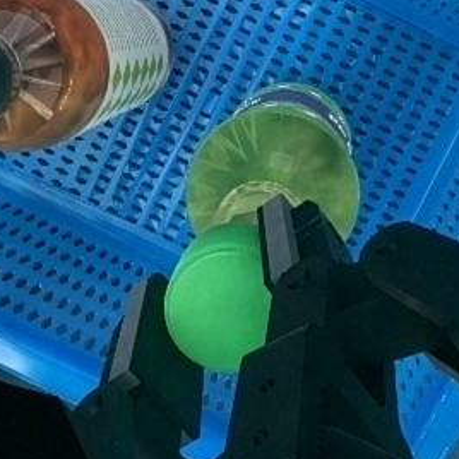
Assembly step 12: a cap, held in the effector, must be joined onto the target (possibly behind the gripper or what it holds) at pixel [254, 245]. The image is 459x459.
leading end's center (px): (239, 282)
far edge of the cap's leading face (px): (219, 339)
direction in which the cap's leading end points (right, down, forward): [0.04, -0.07, 1.00]
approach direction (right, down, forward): [0.04, -0.09, 1.00]
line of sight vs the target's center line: 18.7°
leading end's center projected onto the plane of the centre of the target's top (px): (255, 236)
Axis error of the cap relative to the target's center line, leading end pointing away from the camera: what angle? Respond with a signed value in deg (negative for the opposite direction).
0.9
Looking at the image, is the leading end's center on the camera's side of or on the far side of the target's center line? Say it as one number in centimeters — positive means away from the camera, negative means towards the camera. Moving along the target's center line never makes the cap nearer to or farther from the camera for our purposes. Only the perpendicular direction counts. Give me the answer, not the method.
-0.27
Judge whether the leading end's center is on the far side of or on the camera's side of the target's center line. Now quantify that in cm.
camera's side, 0.27 cm
